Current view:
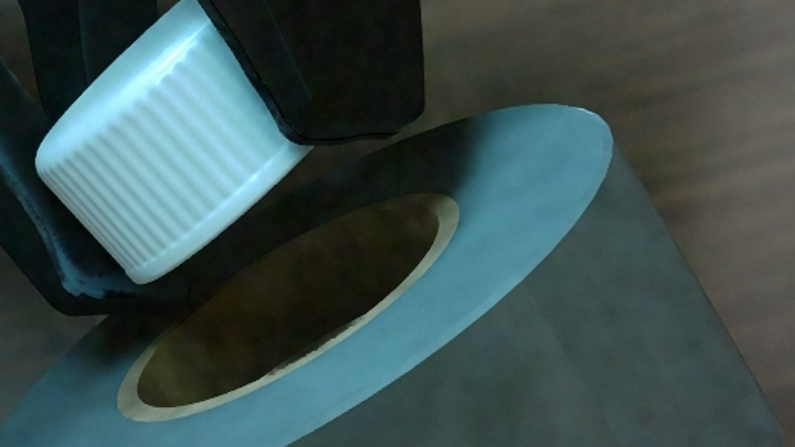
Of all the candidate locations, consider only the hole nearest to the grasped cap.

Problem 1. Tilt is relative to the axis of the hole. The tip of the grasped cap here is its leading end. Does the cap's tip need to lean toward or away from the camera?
It needs to lean away from the camera.
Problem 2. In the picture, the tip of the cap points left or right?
right
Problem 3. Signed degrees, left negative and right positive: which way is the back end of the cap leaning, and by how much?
-11.7°
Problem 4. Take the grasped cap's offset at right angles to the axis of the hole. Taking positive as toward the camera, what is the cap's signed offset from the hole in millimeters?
-5 mm
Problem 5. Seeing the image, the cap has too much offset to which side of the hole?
The right
